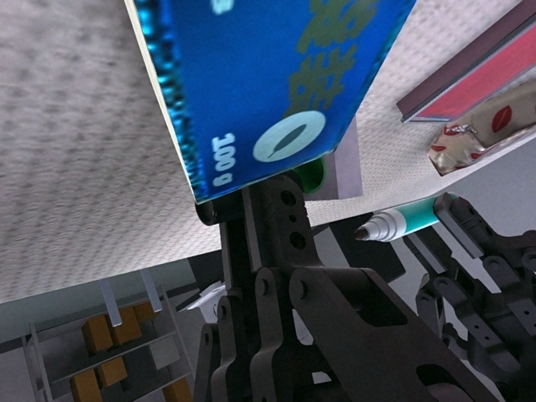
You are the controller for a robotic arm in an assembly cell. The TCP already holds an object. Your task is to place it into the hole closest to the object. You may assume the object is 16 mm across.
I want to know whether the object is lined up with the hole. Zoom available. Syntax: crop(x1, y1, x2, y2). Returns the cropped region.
crop(180, 90, 380, 290)
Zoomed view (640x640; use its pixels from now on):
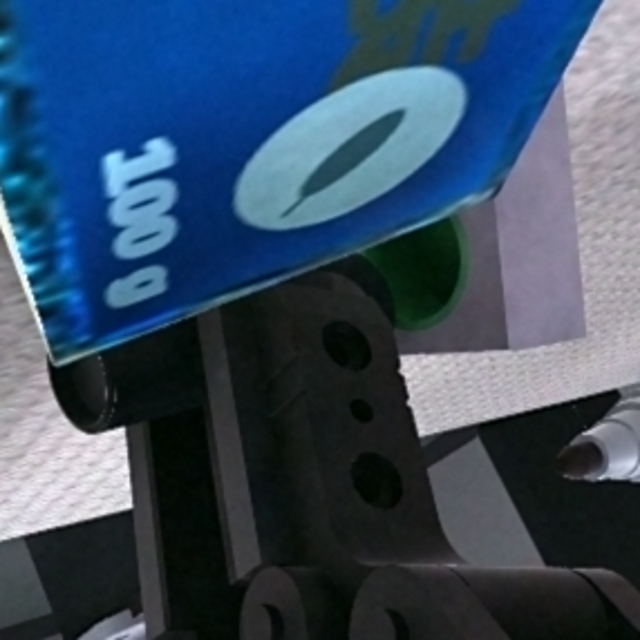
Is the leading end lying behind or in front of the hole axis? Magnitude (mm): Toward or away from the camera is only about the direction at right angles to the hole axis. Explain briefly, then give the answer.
Leading end at [354, 307], hole at [408, 257]
Gap along the axis ≈ 3.7 mm
Pushed straight in, it lands at [372, 305]
Its miss has a component of 40.9 px away from the viewer
Scale that way ≈ 5.66 px/mm
Offset = 40.9 / 5.66 = 7.2 mm
Answer: behind, 7.2 mm
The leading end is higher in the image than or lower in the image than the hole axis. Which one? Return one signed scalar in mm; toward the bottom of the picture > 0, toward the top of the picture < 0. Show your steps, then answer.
Leading end at [354, 307], hole at [408, 257]
Gap along the axis ≈ 3.7 mm
Pushed straight in, it lands at [372, 305]
Its miss has a component of 43.4 px toward the bottom of the picture
Scale that way ≈ 7.32 px/mm
Offset = 43.4 / 7.32 = 5.9 mm
Answer: 5.9
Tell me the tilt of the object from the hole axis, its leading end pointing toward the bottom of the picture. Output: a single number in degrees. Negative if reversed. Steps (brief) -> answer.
Leading end at [354, 307]
30 mm back along its center line: [177, 351]
If it were straight, that would be at [187, 329]
The difference has a component of 21.1 px toward the bottom of the picture
At about 8.35 px/mm, that's 21.1 / 8.35 = 2.5 mm
Its tail end leans asin(2.5 / 30) = 5° that way, so its leading end points toward the top of the picture
Answer: -5
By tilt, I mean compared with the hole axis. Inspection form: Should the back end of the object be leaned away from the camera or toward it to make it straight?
The back end should be leaned 5° toward the camera.
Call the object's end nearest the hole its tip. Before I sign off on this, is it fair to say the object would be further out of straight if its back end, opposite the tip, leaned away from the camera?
Yes
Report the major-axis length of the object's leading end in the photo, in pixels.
117 px
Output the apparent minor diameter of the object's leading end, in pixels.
80 px
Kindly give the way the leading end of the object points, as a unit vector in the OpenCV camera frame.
[0.75, -0.20, 0.63]
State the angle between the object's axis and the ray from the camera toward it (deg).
47°
